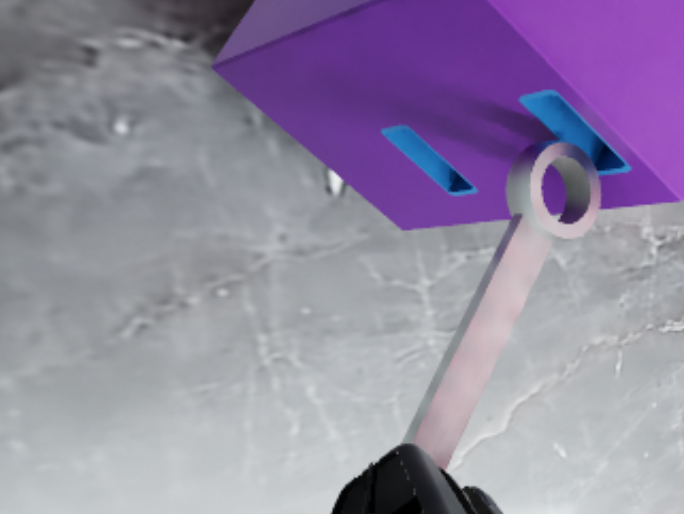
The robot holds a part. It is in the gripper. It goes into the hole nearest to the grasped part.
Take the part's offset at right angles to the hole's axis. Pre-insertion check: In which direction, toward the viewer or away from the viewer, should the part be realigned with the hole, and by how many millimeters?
Toward the viewer, 4 mm
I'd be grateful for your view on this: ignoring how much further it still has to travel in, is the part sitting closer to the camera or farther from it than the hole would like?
farther
